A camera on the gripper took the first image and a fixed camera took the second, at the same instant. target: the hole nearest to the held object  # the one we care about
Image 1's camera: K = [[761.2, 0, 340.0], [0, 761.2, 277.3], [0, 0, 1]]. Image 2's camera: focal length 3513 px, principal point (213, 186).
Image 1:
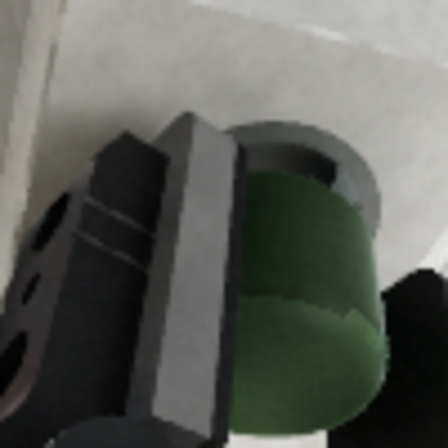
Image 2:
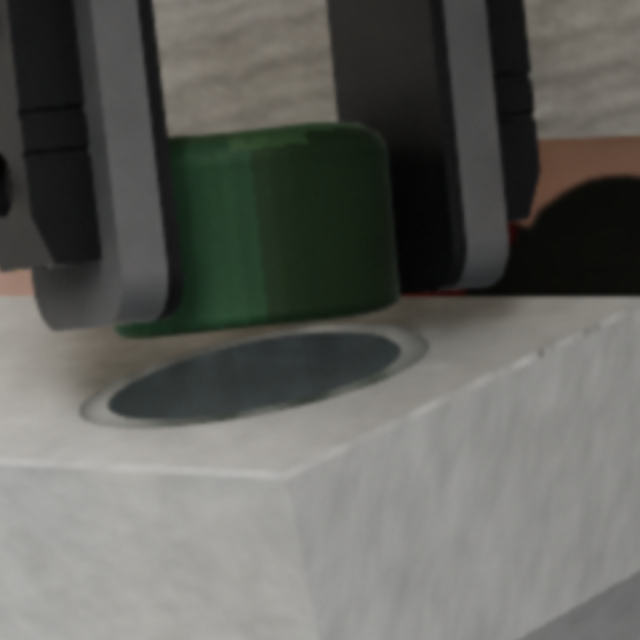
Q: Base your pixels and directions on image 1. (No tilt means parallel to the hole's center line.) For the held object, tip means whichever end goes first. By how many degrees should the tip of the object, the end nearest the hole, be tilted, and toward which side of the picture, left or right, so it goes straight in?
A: 12° to the left
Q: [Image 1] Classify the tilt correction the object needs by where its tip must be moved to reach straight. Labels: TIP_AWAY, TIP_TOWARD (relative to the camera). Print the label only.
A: TIP_TOWARD
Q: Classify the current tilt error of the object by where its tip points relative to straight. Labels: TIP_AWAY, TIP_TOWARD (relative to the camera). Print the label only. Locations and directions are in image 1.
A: TIP_AWAY
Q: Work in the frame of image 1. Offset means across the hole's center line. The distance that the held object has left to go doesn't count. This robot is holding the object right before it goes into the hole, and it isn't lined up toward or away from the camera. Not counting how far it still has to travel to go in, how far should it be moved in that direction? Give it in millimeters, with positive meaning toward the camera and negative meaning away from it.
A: -2 mm
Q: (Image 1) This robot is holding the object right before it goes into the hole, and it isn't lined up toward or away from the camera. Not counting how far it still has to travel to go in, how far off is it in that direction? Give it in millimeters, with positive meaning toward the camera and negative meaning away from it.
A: +2 mm
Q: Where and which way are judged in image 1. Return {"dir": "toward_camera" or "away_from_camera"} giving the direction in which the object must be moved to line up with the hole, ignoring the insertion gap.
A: {"dir": "away_from_camera"}
